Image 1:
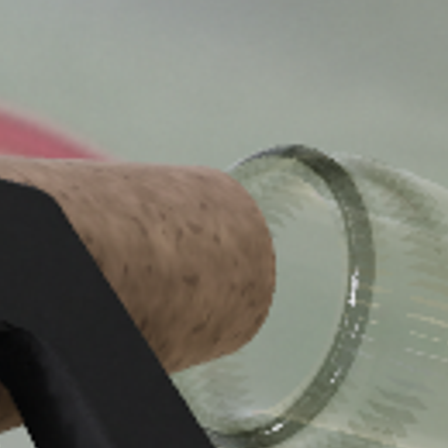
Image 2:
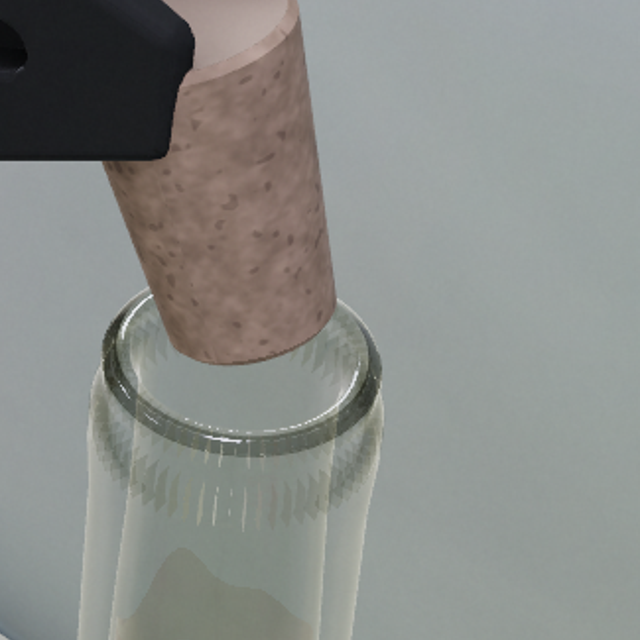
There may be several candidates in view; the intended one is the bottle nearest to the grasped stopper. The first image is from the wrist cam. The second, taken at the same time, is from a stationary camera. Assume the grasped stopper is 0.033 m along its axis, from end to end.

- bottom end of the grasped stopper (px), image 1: (206, 260)
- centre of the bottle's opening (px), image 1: (247, 292)
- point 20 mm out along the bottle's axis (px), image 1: (62, 243)
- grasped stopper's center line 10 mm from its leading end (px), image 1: (124, 272)
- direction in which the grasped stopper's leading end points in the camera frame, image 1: [0.80, -0.08, 0.60]
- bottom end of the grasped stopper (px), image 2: (254, 324)
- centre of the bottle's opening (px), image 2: (242, 352)
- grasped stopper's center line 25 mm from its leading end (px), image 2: (198, 101)
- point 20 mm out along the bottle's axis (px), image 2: (258, 196)
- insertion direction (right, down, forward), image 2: [-0.06, 0.74, 0.67]
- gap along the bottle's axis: 5.1 mm
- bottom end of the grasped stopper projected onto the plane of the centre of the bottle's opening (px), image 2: (250, 363)
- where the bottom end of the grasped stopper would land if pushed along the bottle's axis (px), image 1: (251, 273)
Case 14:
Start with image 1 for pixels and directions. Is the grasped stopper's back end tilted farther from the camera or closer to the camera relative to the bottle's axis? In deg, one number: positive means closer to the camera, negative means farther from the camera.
12
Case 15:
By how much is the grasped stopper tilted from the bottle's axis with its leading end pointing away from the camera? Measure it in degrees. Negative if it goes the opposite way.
12
